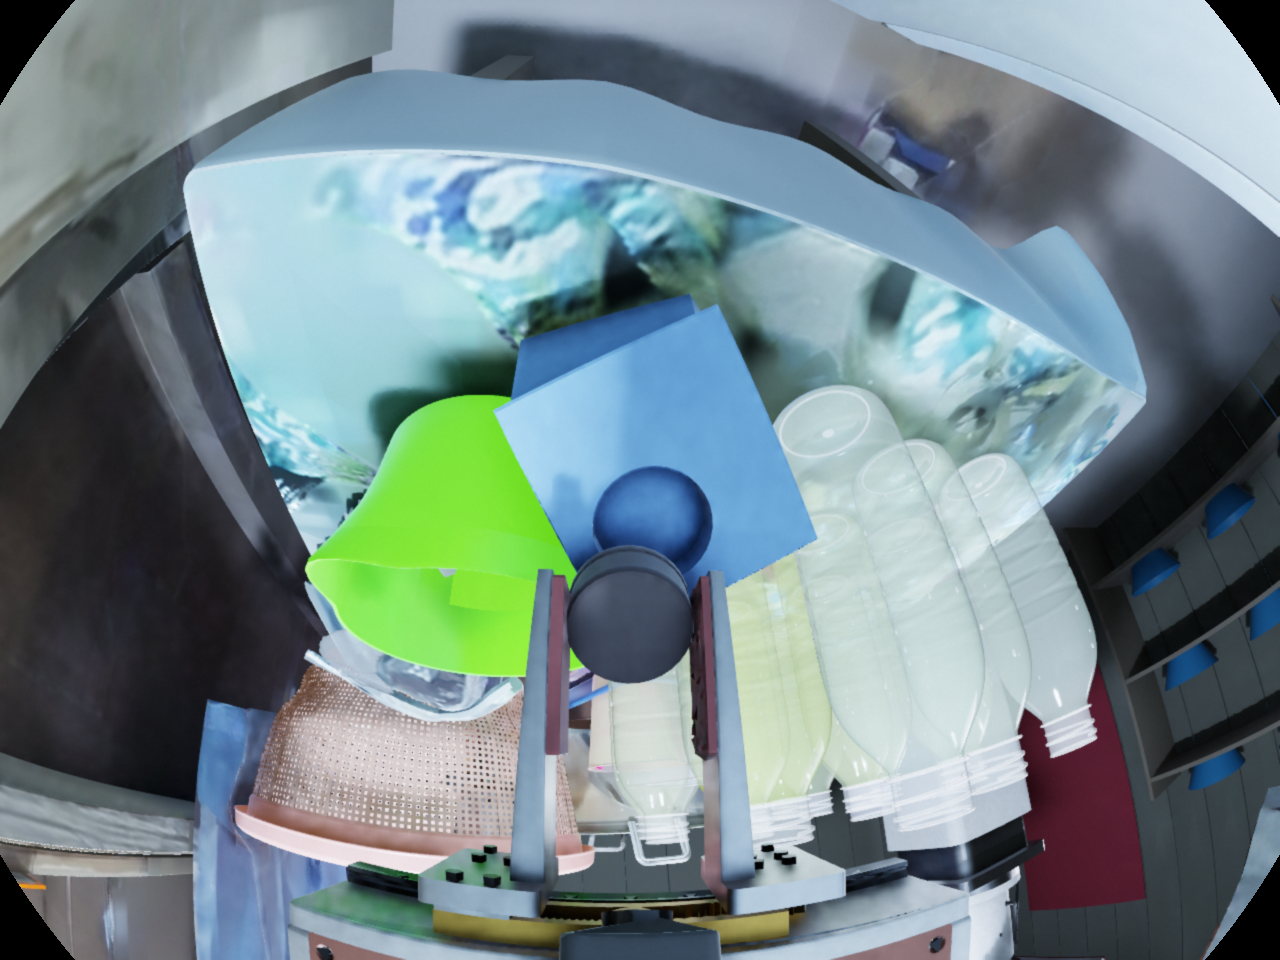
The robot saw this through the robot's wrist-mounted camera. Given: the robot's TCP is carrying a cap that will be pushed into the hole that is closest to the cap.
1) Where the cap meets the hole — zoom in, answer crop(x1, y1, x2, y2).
crop(480, 410, 820, 750)
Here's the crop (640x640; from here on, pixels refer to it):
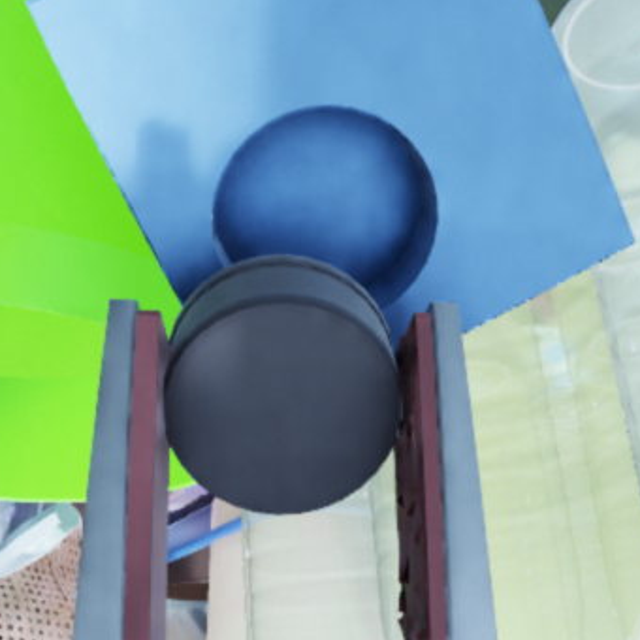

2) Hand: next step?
Tilt the cap's tail end 3.1 degrees right, pivoting on its leading end. Shift the cap 0.0131 m right and 0.0174 m toward the camera. Then push it straight in.

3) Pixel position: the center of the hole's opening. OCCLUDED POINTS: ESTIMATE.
(326,219)

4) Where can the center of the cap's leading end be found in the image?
(280,359)

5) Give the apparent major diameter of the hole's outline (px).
228 px

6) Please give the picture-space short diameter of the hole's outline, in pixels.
218 px

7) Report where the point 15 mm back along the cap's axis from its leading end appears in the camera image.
(282,400)

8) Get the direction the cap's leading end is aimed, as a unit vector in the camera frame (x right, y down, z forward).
[-0.04, -0.14, 0.99]

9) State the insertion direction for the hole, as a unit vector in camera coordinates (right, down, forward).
[-0.09, -0.14, 0.99]

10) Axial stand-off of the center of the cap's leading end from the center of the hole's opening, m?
Can't tell exactly from nearly end-on: roughly 0.0000 to 0.0110 m. A look from the side would help.

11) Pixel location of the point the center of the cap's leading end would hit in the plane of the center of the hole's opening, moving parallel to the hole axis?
(277,348)

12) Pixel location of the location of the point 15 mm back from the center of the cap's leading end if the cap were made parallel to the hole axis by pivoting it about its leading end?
(288,400)
